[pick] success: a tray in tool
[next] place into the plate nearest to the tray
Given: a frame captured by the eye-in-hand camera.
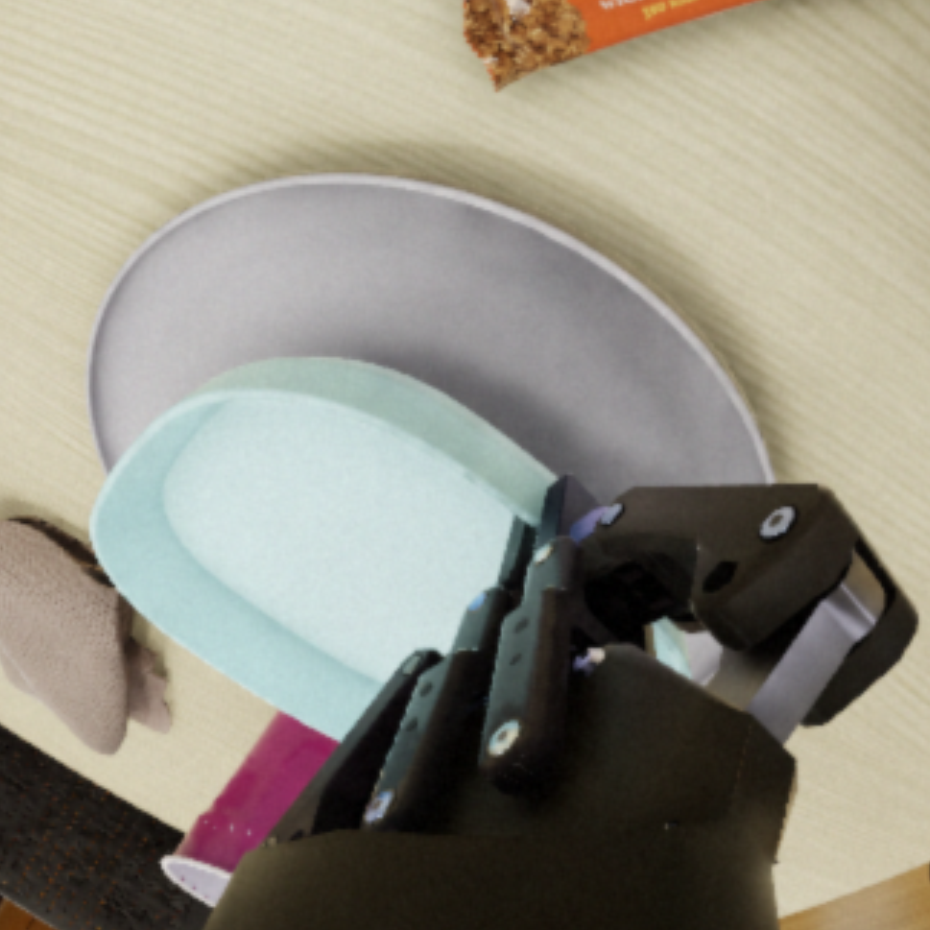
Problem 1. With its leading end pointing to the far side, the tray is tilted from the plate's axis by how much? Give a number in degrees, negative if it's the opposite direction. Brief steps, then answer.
Leading end at [393, 562]
30 mm back along its center line: [362, 635]
If it were straight, that would be at [361, 630]
The difference has a component of 5.0 px to the far side
At about 1.69 px/mm, that's 5.0 / 1.69 = 3.0 mm
Its rear end leans asin(3.0 / 30) = 6° that way, so its leading end points to the near side
Final answer: -6

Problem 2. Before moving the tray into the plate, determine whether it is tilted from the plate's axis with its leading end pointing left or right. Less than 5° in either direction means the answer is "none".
none

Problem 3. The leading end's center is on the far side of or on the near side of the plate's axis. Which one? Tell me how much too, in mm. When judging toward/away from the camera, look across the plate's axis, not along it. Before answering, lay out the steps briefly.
Leading end at [393, 562], plate at [395, 533]
Gap along the axis ≈ 16.6 mm
Pushed straight in, it lands at [409, 528]
Its miss has a component of 10.0 px to the near side
Scale that way ≈ 1.83 px/mm
Offset = 10.0 / 1.83 = 5.5 mm
Final answer: near side, 5.5 mm
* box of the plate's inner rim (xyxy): [91, 184, 772, 735]
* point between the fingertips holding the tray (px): [567, 519]
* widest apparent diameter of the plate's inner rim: 719 px
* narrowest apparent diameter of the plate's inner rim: 499 px
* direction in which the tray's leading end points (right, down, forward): [0.32, -0.71, 0.62]
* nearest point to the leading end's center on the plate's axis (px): [379, 566]
